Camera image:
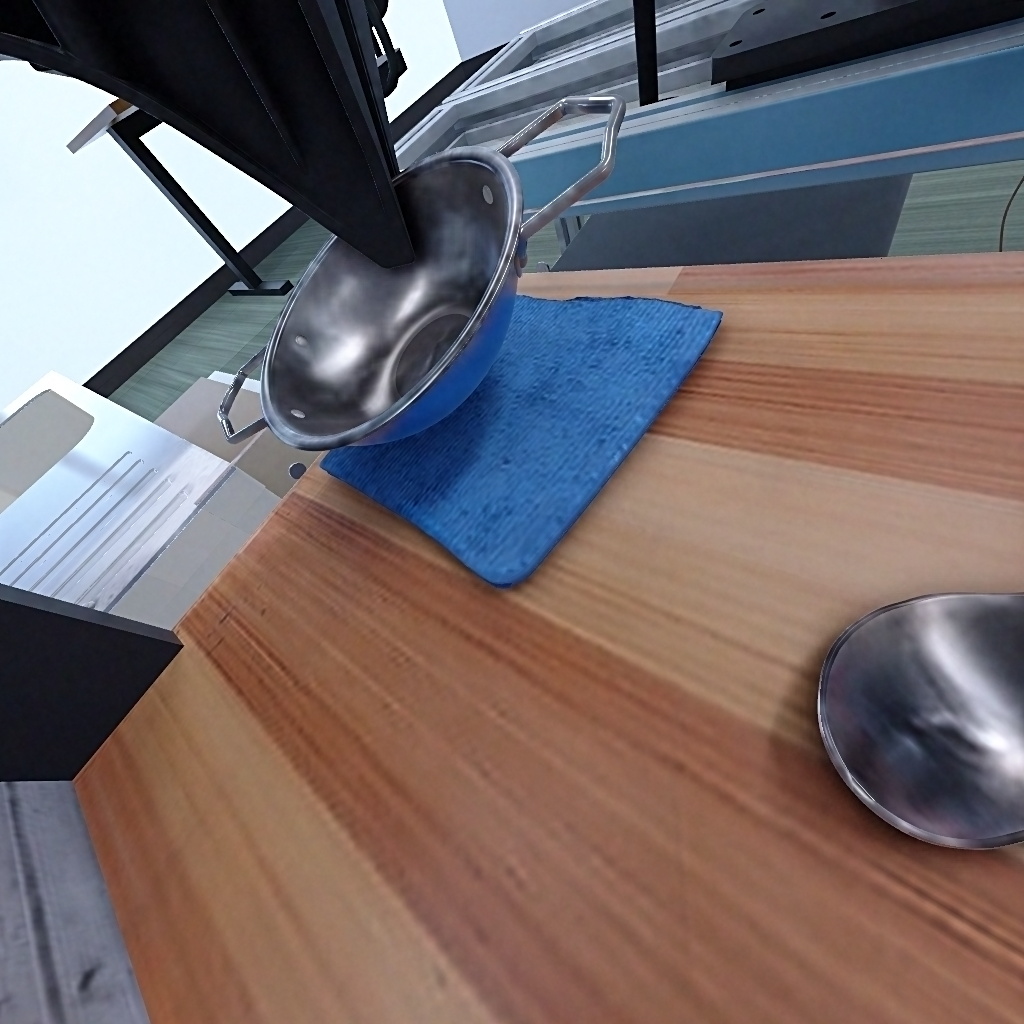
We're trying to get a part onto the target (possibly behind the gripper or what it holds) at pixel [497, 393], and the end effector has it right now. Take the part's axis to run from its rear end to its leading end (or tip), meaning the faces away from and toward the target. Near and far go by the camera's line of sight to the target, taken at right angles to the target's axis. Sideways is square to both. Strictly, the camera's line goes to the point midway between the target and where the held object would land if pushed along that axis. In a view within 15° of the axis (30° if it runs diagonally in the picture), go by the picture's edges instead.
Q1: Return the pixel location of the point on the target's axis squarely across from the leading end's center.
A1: x=481, y=360
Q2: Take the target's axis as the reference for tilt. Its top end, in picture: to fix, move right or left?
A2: right
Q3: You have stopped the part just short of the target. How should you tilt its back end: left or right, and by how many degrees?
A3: Right, 13°
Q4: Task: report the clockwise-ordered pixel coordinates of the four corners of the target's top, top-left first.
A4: x=486, y=284, x=727, y=304, x=517, y=601, x=314, y=463
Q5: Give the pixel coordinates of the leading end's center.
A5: x=435, y=358
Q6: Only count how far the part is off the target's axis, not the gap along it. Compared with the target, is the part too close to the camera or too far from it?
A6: Too far
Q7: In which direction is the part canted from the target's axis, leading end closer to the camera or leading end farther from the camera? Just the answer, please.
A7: Farther
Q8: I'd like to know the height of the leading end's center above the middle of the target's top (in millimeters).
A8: 13.8
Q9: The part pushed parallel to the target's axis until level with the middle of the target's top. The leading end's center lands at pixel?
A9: x=453, y=389
